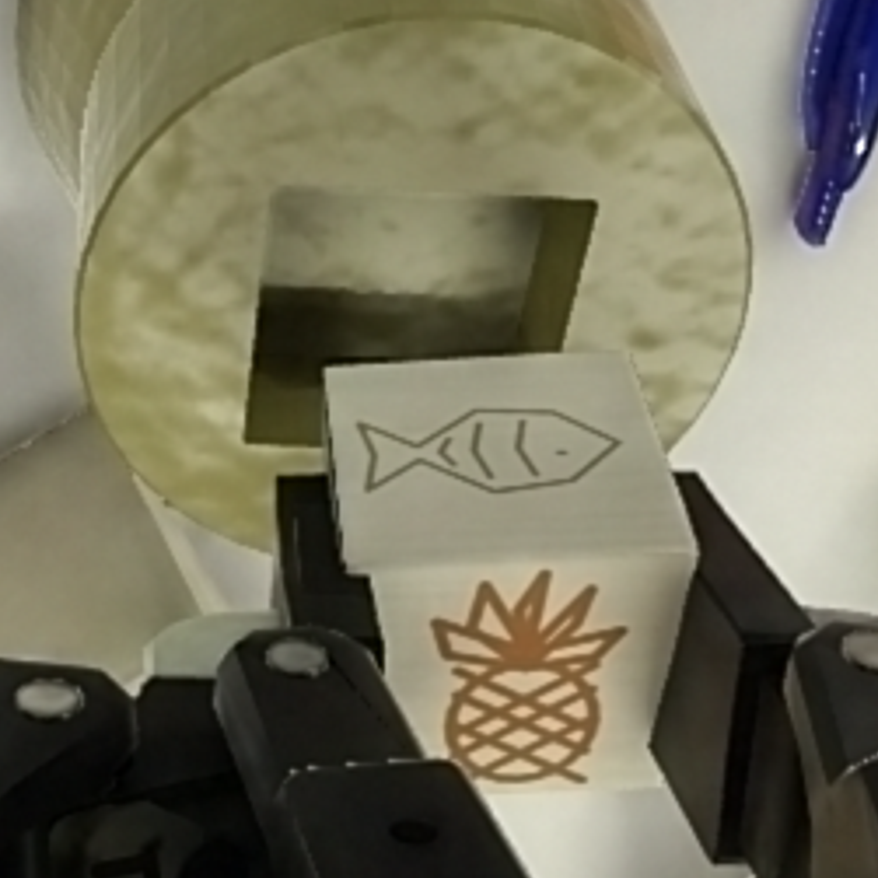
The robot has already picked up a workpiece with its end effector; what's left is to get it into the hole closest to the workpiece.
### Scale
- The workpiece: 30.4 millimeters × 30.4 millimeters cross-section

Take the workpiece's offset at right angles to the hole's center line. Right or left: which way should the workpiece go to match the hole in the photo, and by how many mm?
Left, 3 mm
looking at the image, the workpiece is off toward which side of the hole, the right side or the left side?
the right side
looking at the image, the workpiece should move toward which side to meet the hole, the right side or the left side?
the left side
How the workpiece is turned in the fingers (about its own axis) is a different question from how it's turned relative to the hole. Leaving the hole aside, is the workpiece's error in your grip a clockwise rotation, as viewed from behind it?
No
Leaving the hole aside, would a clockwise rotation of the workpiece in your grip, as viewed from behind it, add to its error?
No
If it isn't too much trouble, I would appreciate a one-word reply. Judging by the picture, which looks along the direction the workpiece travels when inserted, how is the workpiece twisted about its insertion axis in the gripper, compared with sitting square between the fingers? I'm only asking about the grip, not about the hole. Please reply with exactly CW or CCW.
CCW
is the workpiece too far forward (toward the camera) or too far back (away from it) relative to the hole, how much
too far back, 3 mm
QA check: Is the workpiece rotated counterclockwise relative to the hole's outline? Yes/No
Yes
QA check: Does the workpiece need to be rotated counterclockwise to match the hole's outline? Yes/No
No
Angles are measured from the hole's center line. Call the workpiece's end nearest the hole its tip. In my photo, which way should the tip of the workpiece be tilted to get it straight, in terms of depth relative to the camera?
Toward the camera
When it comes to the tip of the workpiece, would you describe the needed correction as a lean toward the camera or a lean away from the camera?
Toward
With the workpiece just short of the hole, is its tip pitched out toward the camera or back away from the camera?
Back away from the camera
